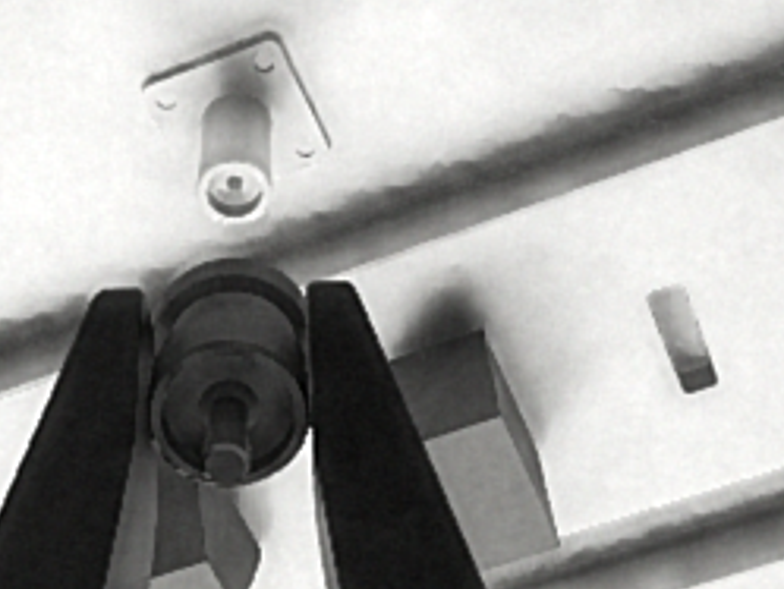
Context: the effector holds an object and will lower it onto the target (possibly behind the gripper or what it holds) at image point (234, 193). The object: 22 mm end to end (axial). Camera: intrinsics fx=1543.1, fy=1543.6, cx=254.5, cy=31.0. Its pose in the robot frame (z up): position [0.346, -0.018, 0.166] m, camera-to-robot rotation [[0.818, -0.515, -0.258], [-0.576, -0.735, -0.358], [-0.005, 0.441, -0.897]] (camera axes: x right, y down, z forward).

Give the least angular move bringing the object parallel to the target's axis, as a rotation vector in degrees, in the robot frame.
[8, -5, 0]

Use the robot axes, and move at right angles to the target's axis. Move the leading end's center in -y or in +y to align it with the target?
-y

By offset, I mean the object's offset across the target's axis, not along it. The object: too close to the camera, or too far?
Too close

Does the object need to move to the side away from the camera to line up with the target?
Yes

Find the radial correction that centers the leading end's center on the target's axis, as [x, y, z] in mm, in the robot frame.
[-2.7, -2.9, 0.0]

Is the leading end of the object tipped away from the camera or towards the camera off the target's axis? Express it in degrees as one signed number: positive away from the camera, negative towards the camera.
+9

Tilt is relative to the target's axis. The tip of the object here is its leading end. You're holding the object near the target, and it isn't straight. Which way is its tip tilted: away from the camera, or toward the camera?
away

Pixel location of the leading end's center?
(234, 329)

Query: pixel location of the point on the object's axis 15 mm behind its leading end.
(228, 417)

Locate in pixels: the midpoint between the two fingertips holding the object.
(214, 309)

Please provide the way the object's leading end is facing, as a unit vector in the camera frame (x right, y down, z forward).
[0.02, -0.29, 0.96]

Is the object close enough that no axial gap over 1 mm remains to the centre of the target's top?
no

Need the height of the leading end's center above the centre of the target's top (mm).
29.2

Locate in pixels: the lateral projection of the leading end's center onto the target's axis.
(228, 364)

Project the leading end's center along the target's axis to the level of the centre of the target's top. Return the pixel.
(239, 162)

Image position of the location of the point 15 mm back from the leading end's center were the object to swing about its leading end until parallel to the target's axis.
(231, 442)
